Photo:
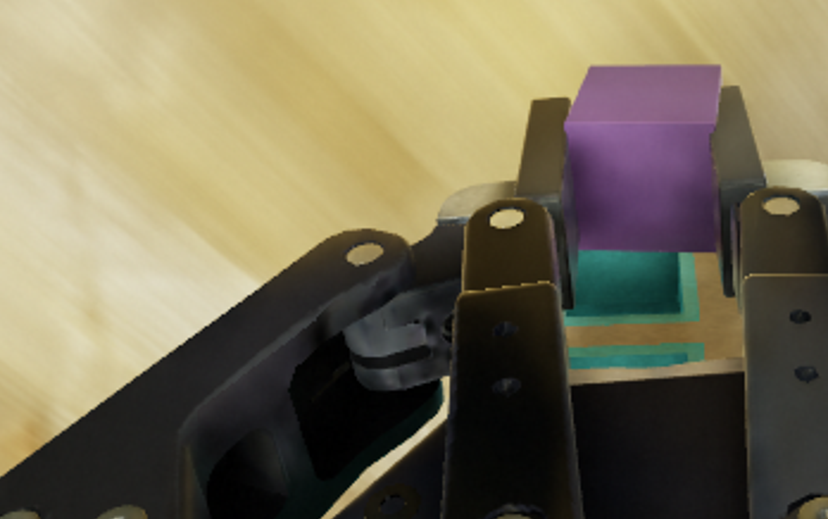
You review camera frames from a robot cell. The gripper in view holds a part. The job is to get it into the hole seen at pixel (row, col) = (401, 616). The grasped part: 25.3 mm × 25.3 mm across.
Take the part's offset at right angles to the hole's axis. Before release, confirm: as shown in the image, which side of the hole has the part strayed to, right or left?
Right

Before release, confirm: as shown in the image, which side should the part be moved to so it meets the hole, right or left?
Left

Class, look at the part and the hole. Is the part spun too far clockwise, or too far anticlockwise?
clockwise

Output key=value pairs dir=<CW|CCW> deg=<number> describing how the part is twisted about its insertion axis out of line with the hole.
dir=CW deg=7.5

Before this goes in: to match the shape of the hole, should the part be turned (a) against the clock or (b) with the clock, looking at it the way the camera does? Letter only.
a

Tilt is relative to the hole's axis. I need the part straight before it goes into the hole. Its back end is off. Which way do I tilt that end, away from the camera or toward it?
Away from the camera.

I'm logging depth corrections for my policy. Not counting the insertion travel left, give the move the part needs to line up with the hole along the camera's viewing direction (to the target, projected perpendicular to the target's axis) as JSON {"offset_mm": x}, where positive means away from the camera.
{"offset_mm": -15.6}

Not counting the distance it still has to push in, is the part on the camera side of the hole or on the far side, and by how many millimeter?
On the far side, 15.6 mm.

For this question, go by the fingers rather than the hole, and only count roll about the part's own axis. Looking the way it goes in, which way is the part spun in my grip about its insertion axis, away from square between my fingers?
Clockwise

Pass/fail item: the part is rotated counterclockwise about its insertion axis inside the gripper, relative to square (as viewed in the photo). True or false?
False
